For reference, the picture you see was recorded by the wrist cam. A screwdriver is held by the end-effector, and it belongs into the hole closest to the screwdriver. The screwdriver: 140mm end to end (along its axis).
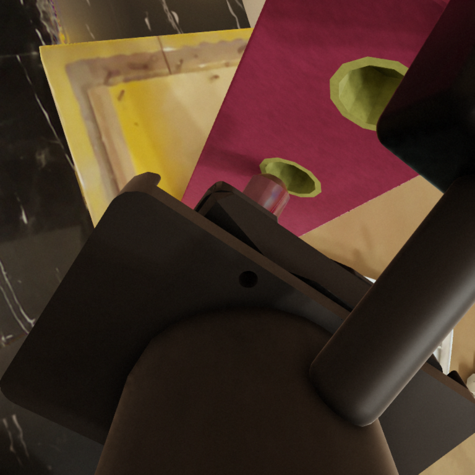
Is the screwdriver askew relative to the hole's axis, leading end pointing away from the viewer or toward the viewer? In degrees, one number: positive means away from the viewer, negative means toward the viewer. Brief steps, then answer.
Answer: If it were straight, the screwdriver would be seen about 64° from end-on
It's seen about 72° from end-on
Its tail end leans 72 - 64 = 8° away from the viewer, so its leading end points toward the viewer
=> -8

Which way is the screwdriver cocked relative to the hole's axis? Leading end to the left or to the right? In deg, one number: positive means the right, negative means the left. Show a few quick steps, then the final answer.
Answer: Leading end at [274, 180]
10 mm back along its center line: [264, 197]
If it were straight, that would be at [266, 197]
The difference has a component of 1.7 px to the left
At about 2.13 px/mm, that's 1.7 / 2.13 = 0.8 mm
Its tail end leans asin(0.8 / 10) = 5° that way, so its leading end points to the right
=> 5

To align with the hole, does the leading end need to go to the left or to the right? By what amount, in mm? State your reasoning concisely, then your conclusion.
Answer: Leading end at [274, 180], hole at [290, 178]
Gap along the axis ≈ 4.5 mm
Pushed straight in, it lands at [278, 172]
Its miss has a component of 12.7 px to the left
Scale that way ≈ 2.1 px/mm
Offset = 12.7 / 2.1 = 6.0 mm
=> right, 6.0 mm

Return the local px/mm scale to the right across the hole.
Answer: 2.1

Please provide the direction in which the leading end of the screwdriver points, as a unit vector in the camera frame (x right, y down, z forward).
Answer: [0.51, -0.85, 0.15]

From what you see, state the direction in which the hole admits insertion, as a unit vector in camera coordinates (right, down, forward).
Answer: [0.43, -0.86, 0.29]

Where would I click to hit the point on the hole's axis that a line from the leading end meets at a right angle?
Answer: [286, 186]

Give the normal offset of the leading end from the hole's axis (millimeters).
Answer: 6.1 mm
